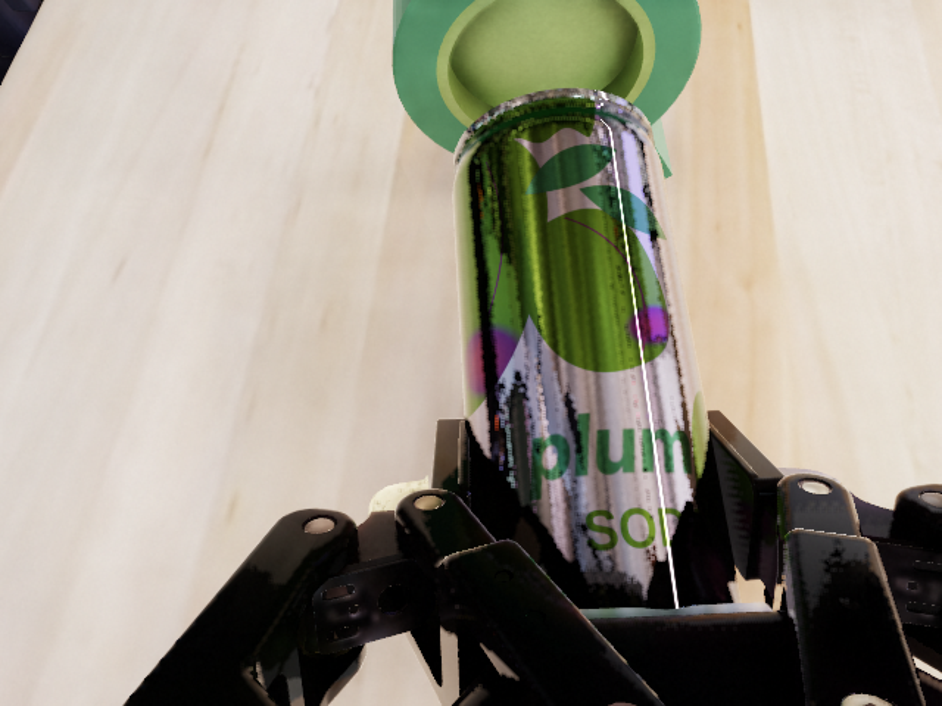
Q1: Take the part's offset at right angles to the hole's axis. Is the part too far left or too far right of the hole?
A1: left
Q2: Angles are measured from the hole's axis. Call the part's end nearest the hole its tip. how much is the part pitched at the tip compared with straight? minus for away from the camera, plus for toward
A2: +4.6°
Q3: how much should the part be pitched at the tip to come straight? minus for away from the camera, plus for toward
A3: -4.6°
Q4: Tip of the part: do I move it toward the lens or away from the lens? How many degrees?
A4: Away from the lens, 4.6°
